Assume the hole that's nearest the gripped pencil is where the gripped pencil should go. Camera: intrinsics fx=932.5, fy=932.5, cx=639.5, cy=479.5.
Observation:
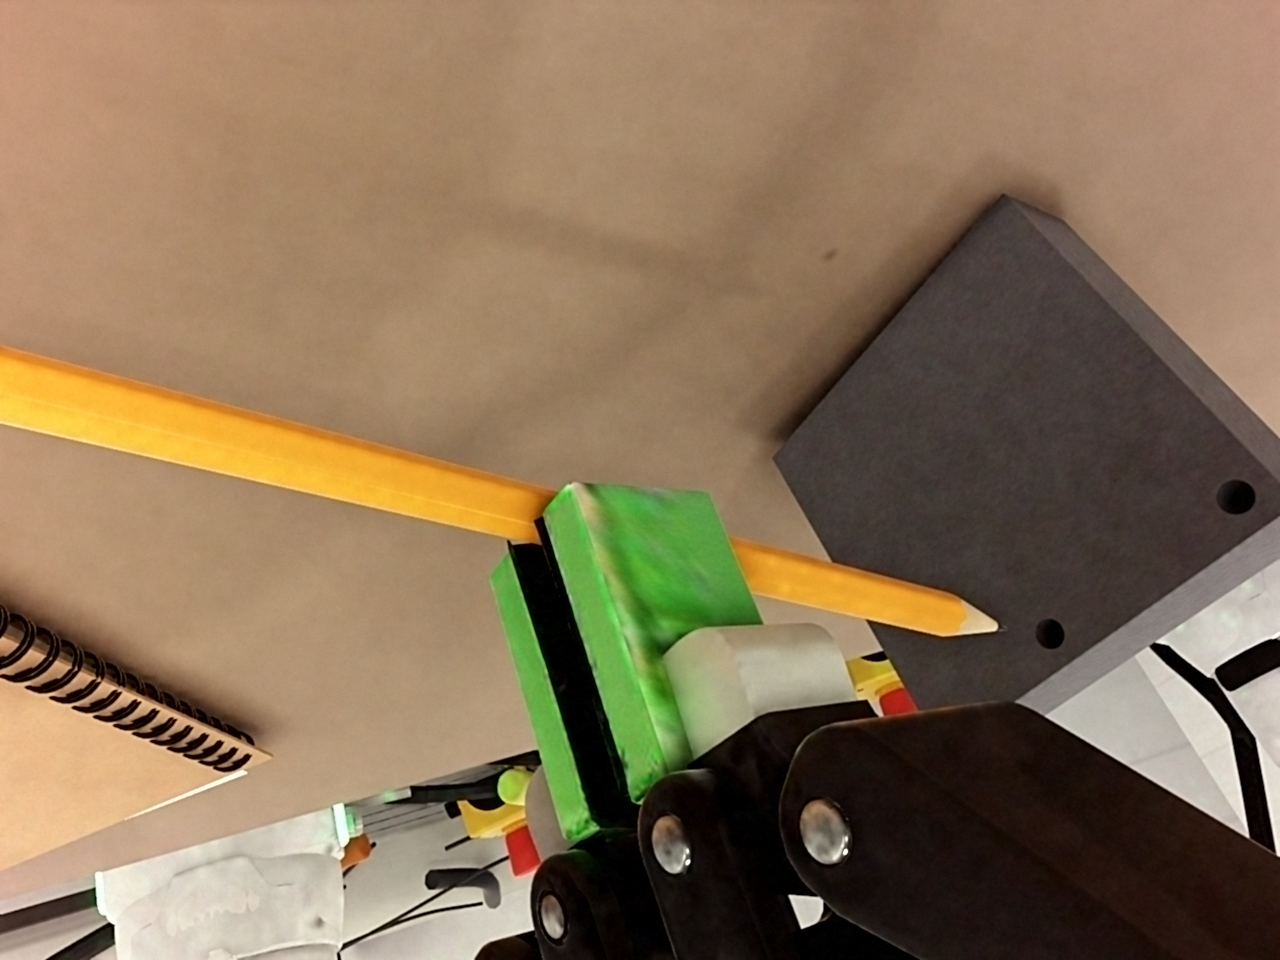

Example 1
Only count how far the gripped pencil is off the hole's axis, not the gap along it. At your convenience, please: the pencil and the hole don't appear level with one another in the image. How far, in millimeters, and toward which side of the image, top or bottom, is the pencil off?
Toward the top, 1 mm

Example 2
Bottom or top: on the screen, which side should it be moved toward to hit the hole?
bottom

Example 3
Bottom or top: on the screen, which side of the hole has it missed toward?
top

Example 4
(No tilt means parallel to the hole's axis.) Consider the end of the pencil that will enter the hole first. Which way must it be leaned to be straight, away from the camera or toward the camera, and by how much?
Away from the camera, 5°

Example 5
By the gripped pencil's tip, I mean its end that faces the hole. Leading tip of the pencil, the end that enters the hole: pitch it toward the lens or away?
Away

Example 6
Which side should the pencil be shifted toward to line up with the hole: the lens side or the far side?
the far side

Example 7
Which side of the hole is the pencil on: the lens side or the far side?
the lens side

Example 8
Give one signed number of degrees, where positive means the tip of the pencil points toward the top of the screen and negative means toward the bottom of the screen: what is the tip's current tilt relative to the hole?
-11

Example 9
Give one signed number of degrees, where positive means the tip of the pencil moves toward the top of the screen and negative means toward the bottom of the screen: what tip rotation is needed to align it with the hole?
11

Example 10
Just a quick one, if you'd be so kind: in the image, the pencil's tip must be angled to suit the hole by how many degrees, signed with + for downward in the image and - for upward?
-11°
